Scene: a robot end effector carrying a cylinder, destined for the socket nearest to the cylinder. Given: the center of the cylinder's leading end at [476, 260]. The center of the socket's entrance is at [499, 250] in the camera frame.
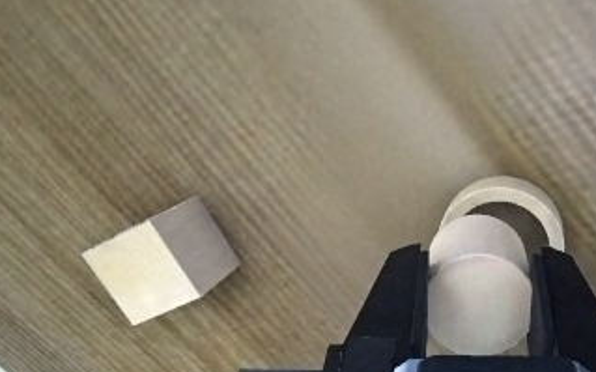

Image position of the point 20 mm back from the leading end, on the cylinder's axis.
[478, 289]

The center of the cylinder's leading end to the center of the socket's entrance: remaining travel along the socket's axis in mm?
16.5 mm

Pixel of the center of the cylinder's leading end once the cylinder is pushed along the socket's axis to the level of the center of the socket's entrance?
[481, 241]

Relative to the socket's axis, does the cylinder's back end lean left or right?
Right

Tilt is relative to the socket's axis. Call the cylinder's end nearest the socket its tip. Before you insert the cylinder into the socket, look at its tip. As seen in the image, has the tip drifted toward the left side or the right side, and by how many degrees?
The left side, 7 degrees

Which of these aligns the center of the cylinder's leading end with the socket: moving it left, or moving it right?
Right
